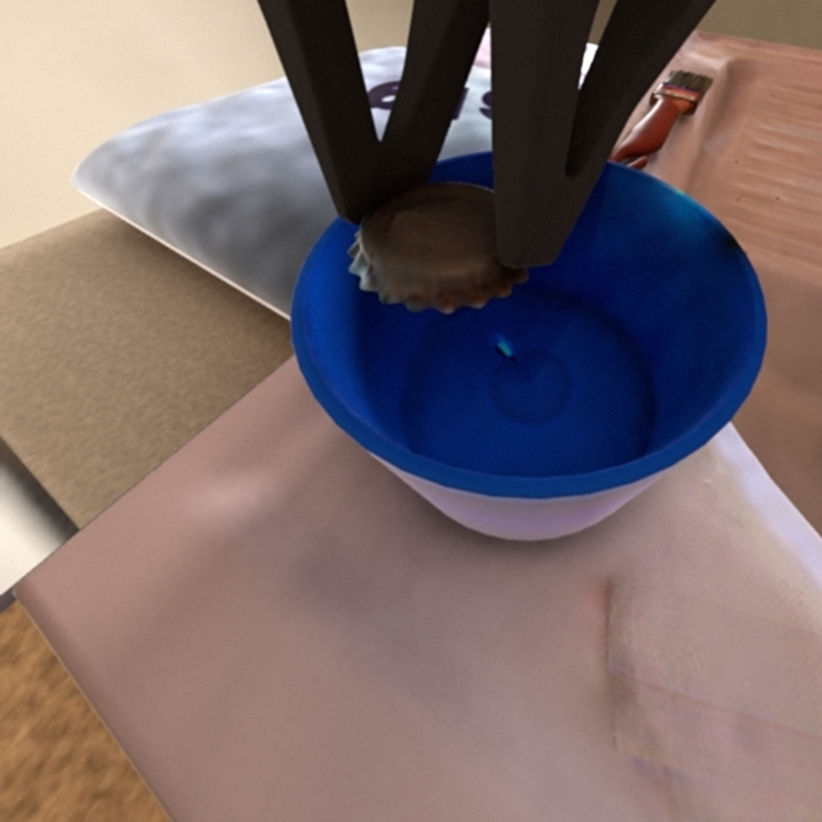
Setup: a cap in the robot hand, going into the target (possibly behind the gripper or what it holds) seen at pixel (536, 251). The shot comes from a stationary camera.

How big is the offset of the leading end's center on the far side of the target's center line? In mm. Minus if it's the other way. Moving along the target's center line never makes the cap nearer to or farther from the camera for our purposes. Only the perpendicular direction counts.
-6
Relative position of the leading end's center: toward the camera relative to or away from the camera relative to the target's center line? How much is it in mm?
6 mm toward
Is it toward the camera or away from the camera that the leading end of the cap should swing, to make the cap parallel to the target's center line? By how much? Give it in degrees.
2.3° away
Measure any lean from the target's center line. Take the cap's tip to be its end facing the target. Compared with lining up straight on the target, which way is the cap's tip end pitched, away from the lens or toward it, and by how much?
Toward the lens, 2.3°
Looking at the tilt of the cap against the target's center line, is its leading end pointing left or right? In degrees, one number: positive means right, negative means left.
-3.7
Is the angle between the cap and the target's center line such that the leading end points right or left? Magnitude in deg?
3.7° left
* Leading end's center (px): [448, 245]
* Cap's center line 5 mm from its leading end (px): [446, 222]
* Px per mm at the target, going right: 4.5
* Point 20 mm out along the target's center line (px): [538, 168]
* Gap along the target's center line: 9 mm
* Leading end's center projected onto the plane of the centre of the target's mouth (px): [454, 277]
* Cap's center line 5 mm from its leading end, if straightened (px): [444, 223]
